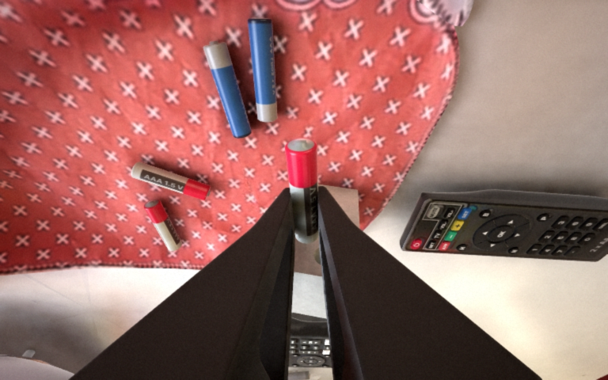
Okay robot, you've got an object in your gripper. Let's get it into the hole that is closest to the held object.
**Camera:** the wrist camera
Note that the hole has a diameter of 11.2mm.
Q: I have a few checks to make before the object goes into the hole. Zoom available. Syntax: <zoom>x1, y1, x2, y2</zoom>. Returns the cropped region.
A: <zoom>250, 150, 400, 300</zoom>
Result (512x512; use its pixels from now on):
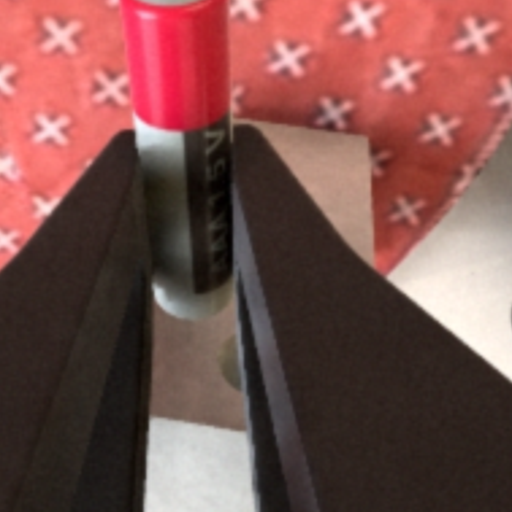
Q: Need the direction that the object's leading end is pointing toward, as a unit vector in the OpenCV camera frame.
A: [0.05, 0.78, 0.63]
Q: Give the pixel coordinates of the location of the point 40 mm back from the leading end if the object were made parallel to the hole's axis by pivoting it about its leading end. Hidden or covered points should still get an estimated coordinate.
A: [227, 4]
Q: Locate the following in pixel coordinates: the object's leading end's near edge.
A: [188, 322]
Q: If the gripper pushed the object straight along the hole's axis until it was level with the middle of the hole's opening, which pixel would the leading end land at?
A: [188, 352]
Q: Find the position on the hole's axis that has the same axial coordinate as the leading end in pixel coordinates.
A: [272, 300]
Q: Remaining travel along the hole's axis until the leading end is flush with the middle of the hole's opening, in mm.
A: 12.1 mm
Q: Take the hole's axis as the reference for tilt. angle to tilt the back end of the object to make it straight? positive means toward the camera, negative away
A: -4°
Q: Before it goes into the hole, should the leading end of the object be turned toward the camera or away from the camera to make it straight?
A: toward
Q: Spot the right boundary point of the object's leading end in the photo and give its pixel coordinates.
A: [236, 293]
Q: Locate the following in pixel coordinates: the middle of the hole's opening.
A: [260, 362]
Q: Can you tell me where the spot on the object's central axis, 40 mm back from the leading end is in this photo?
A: [175, 12]
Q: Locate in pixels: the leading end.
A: [195, 290]
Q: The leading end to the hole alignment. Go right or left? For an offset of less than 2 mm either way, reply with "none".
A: right
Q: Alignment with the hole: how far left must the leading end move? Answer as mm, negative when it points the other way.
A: -9.6
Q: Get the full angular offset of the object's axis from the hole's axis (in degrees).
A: 8°
